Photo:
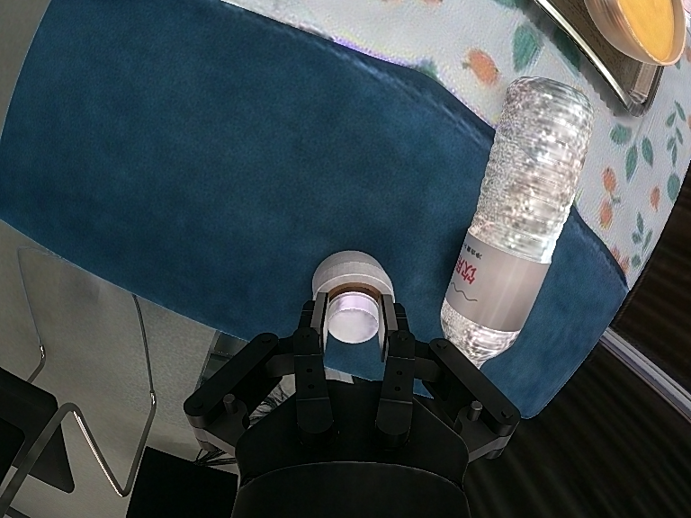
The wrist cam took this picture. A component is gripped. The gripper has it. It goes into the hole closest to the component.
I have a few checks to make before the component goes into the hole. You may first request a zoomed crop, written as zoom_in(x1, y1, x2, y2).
zoom_in(300, 240, 410, 350)
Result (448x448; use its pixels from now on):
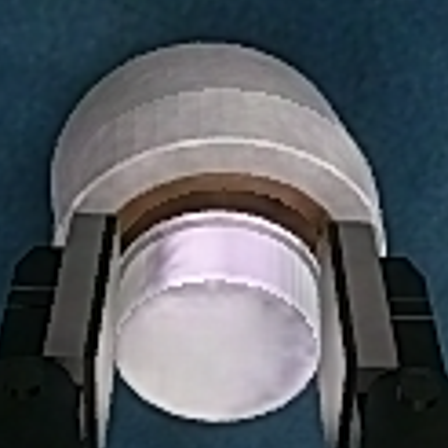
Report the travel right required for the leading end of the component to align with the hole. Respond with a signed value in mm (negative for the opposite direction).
0.3
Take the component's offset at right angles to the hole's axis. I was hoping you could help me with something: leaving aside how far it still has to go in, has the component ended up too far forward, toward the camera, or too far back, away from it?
forward
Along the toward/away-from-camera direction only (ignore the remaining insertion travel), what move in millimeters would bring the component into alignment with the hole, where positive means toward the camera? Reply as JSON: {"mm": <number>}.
{"mm": -1.7}
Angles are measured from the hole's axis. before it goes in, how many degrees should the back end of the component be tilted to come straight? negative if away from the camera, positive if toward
-3°
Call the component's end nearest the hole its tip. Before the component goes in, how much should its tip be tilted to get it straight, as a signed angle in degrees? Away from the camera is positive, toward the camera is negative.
-3°
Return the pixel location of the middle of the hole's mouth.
(219,269)
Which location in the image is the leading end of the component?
(218,290)
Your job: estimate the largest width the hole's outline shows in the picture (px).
214 px
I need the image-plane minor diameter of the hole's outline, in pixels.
152 px
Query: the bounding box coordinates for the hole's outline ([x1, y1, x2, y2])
[112, 189, 326, 341]
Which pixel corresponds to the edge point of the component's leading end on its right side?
(323,287)
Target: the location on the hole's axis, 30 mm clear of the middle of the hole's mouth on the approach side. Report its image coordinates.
(227,421)
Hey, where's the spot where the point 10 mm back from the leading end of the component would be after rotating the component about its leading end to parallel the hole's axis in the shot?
(221,339)
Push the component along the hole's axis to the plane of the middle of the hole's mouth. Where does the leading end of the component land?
(217,261)
